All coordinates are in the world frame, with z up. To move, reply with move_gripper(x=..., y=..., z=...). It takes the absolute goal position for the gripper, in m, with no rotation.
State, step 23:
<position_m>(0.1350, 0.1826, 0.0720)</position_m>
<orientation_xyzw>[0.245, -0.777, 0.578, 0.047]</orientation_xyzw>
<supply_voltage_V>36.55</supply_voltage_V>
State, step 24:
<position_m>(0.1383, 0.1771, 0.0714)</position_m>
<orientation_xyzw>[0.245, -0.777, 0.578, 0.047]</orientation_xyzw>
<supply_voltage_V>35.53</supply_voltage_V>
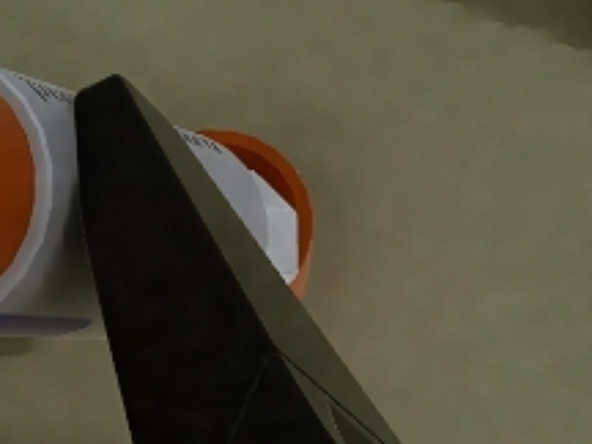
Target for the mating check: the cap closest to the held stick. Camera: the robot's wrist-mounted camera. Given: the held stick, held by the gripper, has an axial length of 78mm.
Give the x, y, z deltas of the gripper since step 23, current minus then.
(0.0033, -0.0055, -0.0006)
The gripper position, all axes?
(0.1383, 0.1771, 0.0714)
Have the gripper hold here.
move_gripper(x=0.1383, y=0.1771, z=0.0714)
